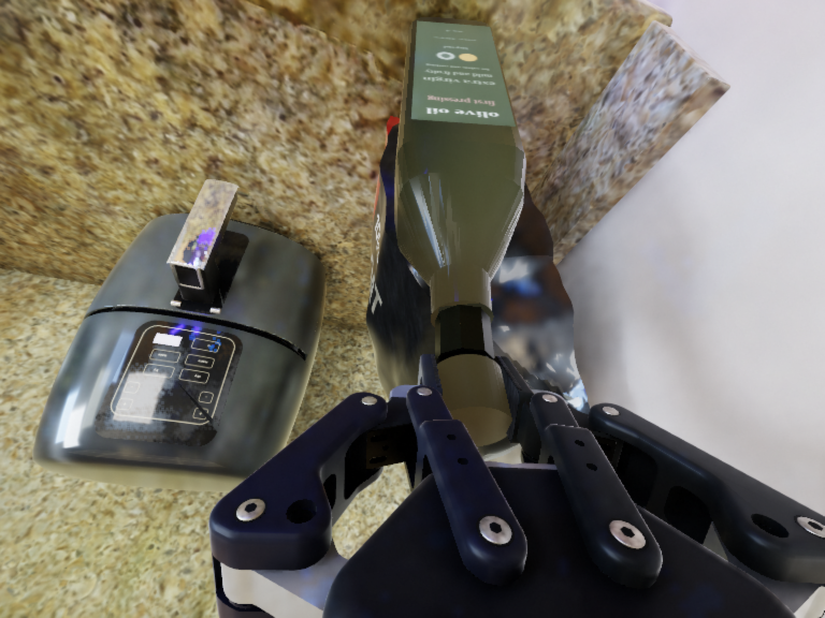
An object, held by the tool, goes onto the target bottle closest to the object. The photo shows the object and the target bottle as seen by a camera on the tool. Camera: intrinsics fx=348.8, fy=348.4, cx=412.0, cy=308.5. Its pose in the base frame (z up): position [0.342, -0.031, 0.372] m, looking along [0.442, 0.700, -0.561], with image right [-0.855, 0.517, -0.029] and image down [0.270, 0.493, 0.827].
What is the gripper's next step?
Swing the object's back end 3.3 deg to the left and 12.8 deg further from the camera, pivoting on its leading end. Shift the object 4.0 mm nearer to the camera. Then slide it straight on.

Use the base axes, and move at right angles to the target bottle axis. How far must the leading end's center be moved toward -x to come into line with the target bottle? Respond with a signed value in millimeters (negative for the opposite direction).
1.5

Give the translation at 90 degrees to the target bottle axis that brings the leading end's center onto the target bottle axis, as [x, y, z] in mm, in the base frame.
[-1.5, -3.7, 0.0]

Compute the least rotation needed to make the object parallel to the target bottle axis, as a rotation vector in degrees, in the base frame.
[-10, 8, 0]

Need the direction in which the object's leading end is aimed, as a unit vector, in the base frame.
[0.14, 0.18, -0.97]
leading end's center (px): (465, 376)
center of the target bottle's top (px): (464, 361)
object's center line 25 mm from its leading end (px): (472, 427)
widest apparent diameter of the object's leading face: 71 px
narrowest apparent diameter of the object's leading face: 42 px
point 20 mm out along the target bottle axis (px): (467, 405)
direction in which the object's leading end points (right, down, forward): [0.00, -0.68, 0.73]
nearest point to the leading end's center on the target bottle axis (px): (465, 372)
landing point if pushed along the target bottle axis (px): (464, 365)
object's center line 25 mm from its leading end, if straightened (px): (468, 432)
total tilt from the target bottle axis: 13.2 deg
